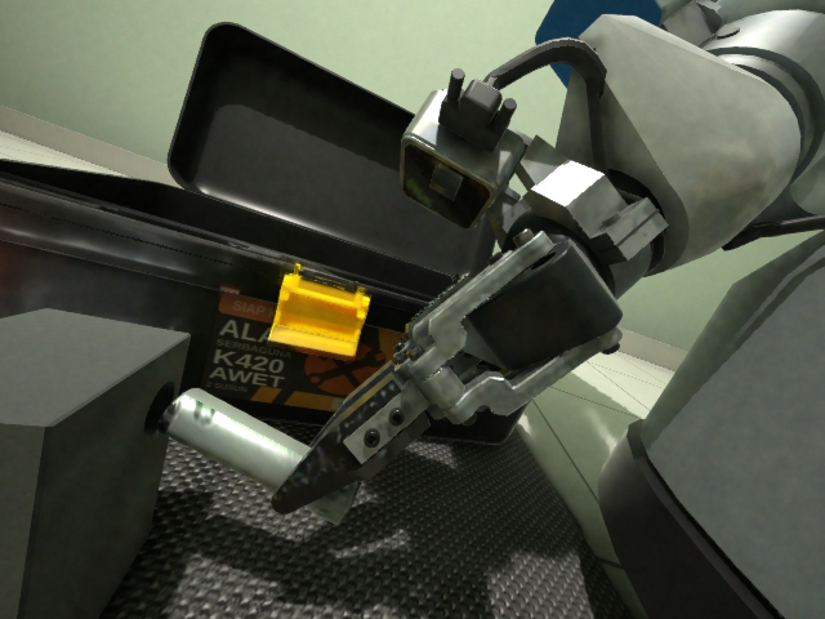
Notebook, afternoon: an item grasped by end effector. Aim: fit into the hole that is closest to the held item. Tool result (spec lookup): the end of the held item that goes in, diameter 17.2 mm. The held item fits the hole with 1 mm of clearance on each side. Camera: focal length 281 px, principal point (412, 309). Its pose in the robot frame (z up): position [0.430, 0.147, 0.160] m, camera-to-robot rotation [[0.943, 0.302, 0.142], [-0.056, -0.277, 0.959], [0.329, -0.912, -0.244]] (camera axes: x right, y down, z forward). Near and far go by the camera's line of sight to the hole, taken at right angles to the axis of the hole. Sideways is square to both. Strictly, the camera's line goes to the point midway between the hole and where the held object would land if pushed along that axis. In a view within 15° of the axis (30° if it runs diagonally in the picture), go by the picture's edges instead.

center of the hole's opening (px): (160, 407)
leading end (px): (178, 408)
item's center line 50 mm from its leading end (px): (299, 471)
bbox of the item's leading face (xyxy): [155, 387, 198, 431]
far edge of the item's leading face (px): (187, 410)
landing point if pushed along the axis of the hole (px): (160, 406)
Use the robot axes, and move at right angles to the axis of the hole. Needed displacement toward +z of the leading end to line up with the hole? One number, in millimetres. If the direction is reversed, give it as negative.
-0.4
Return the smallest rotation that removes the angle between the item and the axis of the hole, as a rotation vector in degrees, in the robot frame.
[2, -12, 18]
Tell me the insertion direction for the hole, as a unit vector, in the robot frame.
[-0.98, -0.20, 0.00]
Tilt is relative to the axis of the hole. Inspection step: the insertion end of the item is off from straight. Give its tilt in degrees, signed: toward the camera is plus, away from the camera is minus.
-7°
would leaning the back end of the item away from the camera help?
yes
